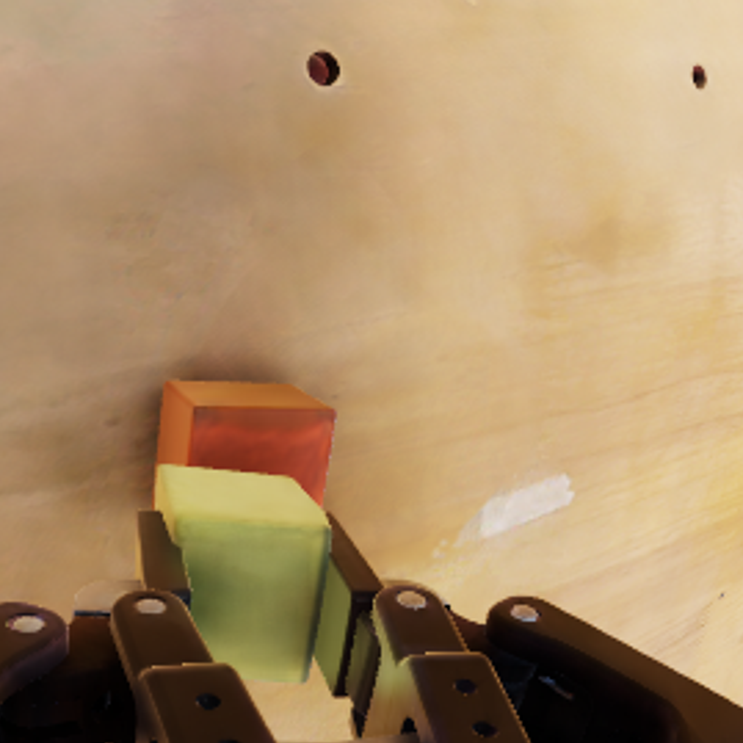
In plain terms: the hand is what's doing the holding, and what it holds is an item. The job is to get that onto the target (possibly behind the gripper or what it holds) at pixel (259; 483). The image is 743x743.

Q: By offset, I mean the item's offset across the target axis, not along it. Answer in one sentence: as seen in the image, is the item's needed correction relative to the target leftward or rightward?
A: Its needed correction is rightward.
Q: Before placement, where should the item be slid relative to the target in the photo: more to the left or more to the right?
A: It should be slid more to the right.
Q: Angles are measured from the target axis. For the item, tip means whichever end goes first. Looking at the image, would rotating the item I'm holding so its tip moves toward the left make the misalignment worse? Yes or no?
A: No
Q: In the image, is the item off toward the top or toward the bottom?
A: Bottom
